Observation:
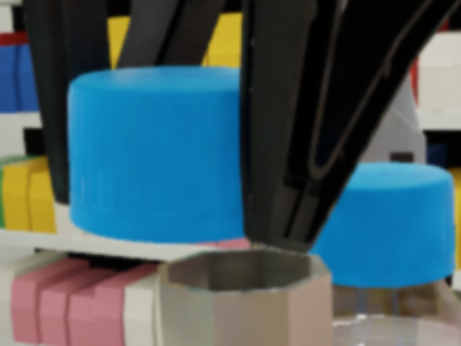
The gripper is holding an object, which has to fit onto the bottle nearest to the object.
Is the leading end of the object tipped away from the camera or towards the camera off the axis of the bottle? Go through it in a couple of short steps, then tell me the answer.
If it were straight, the object would be seen about 78° from end-on
It's seen about 76° from end-on
Its rear end leans 78 - 76 = 2° towards the camera, so its leading end points away from the camera
So: Away
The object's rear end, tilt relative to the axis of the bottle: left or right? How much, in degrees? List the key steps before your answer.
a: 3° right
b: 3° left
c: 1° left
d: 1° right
Leading end at x=178, y=212
10 mm back along its center line: x=178, y=144
If it were straight, that would be at x=174, y=143
The difference has a component of 3.4 px right
At about 7.1 px/mm, that's 3.4 / 7.1 = 0.5 mm
Its rear end leans asin(0.5 / 10) = 3° that way, so its leading end points left
So: a
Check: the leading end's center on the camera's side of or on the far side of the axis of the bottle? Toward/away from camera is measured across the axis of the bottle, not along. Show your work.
Leading end at x=178, y=212, bottle at x=241, y=268
Gap along the axis ≈ 8.3 mm
Pushed straight on, it lands at x=182, y=268
Its miss has a component of 3.2 px away from the camera
Scale that way ≈ 1.85 px/mm
Offset = 3.2 / 1.85 = 1.7 mm
So: Far side
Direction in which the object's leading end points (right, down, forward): [0.02, 0.96, 0.27]
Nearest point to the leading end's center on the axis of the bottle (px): x=239, y=212
